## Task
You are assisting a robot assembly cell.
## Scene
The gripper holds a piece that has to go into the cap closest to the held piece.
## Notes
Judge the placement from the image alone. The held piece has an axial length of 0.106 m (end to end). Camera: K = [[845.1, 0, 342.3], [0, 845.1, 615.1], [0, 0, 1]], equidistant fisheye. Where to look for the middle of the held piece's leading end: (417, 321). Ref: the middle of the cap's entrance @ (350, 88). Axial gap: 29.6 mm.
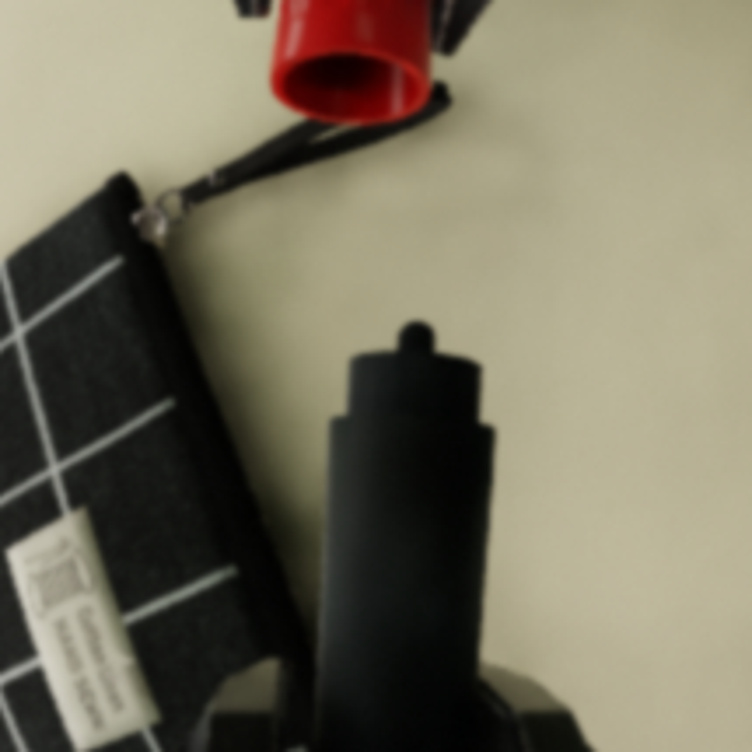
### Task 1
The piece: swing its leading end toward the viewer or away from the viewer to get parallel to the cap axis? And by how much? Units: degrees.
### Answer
Away, 2°
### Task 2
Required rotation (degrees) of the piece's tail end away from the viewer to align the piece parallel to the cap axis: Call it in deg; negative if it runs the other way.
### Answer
-2
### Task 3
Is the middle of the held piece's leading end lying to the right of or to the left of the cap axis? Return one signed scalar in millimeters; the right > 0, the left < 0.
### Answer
+9.2
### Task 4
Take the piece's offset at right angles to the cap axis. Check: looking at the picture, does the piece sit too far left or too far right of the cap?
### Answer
Too far right
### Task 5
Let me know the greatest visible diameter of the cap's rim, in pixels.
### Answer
137 px
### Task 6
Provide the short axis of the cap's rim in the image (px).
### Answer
66 px
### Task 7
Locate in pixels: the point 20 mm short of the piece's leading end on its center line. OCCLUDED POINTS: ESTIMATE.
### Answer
(408, 493)
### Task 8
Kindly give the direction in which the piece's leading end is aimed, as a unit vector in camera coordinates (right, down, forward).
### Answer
[0.05, -0.99, -0.11]
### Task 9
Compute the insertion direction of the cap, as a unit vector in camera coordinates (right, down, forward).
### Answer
[0.05, -1.00, -0.08]
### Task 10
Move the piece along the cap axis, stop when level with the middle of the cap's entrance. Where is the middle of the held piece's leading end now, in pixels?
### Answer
(425, 100)
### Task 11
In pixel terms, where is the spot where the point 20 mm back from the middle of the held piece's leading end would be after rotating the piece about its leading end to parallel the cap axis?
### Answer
(409, 492)
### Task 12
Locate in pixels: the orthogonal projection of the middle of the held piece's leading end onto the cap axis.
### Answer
(336, 312)
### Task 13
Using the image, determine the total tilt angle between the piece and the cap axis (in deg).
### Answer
2°
